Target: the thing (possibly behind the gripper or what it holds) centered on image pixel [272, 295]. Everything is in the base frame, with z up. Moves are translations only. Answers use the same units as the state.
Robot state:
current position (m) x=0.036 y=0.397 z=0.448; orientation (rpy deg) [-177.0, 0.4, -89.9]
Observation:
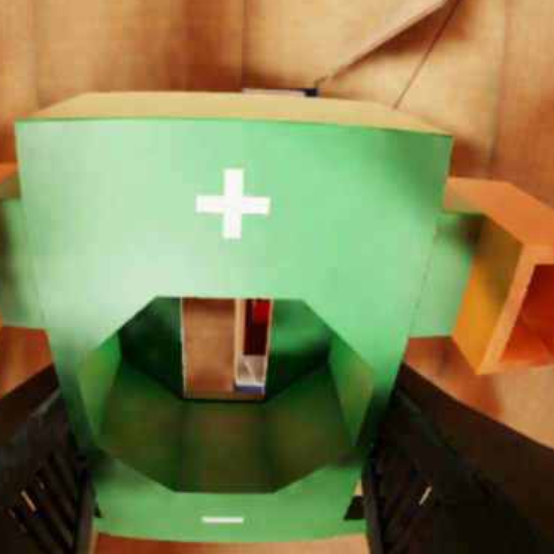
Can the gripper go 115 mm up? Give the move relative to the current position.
x=0.000 y=0.000 z=0.115
